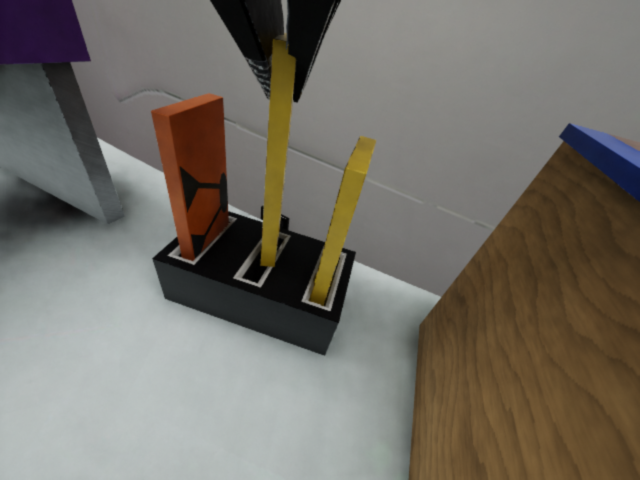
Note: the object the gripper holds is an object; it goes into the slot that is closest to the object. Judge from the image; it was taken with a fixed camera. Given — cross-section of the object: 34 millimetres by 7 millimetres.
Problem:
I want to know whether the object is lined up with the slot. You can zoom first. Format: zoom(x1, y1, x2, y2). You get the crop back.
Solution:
zoom(130, 0, 480, 350)
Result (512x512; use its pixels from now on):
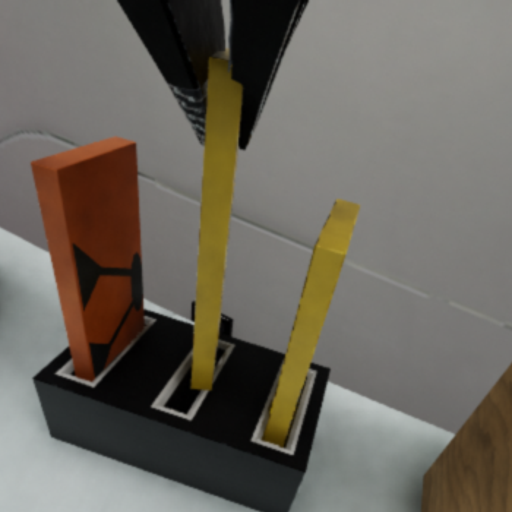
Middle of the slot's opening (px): x=197, y=372
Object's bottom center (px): x=206, y=357
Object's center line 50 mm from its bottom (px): x=217, y=230
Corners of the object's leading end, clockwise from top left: x=201, y=329, x=219, y=331, x=211, y=391, x=190, y=389
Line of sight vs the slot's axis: 45°
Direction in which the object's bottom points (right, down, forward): [-0.18, 0.76, 0.63]
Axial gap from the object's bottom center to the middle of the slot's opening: 1 mm
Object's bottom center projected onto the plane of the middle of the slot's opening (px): x=206, y=358

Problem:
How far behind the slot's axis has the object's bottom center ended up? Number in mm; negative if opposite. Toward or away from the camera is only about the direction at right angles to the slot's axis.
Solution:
+8

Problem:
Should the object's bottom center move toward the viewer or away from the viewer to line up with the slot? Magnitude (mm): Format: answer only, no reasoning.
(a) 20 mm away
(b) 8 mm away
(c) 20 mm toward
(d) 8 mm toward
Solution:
d

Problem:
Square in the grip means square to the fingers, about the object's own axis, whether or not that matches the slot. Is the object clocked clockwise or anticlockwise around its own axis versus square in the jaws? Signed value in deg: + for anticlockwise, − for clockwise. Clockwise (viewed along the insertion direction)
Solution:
+13

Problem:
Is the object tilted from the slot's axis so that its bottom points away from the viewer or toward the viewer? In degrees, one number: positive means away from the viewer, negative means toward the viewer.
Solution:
-1

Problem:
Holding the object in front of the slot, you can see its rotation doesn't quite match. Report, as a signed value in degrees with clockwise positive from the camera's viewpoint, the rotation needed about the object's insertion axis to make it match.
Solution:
+17 degrees

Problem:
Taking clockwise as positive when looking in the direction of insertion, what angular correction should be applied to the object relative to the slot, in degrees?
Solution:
17°
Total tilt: 1°
